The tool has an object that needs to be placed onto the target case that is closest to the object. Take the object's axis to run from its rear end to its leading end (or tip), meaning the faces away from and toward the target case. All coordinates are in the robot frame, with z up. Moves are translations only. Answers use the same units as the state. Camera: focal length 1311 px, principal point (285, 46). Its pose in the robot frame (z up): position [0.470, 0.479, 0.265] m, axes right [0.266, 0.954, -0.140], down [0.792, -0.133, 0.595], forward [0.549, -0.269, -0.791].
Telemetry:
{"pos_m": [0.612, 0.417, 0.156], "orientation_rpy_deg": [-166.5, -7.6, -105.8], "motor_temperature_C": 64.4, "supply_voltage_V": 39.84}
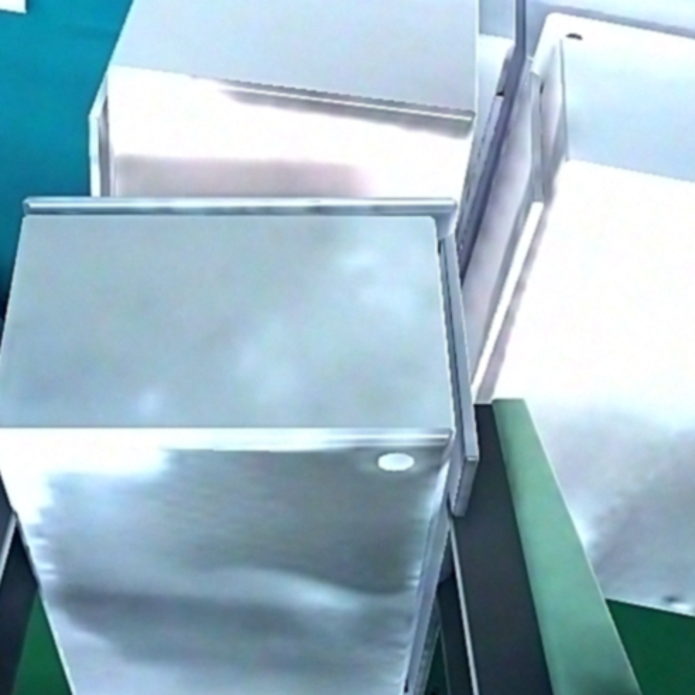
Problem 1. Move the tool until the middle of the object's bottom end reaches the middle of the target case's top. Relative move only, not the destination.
[-0.003, 0.000, -0.012]
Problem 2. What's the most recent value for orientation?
[-166.5, -7.6, -105.8]
